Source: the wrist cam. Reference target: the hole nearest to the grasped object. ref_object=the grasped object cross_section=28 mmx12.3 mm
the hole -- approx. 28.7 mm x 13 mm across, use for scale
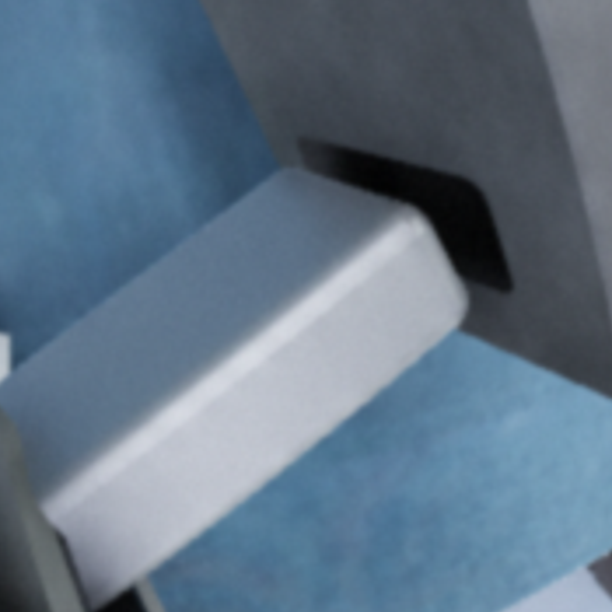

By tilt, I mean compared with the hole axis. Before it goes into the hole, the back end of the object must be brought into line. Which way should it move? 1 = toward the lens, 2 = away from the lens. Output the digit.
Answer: 1
